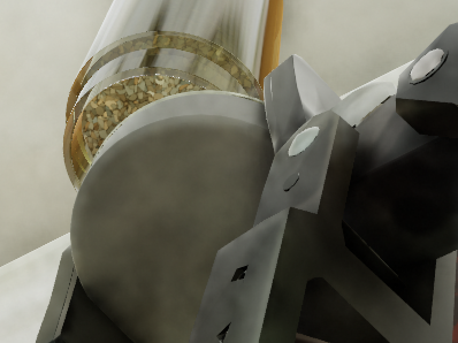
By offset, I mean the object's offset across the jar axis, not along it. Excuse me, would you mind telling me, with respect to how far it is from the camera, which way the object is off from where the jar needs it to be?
Too near the camera
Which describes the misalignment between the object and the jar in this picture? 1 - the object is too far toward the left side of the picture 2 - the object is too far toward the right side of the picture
2
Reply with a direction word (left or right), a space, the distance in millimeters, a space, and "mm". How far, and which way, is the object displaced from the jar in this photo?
right 11.8 mm
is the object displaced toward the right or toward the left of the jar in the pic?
toward the right
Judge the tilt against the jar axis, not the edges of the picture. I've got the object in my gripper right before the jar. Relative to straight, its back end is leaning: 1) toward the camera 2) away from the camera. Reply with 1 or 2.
1
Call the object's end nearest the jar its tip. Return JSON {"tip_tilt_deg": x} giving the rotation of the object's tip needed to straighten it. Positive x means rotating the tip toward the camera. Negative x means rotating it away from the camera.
{"tip_tilt_deg": 9}
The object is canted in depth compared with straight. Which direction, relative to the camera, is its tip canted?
Away from the camera
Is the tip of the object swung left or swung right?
It's swung right.
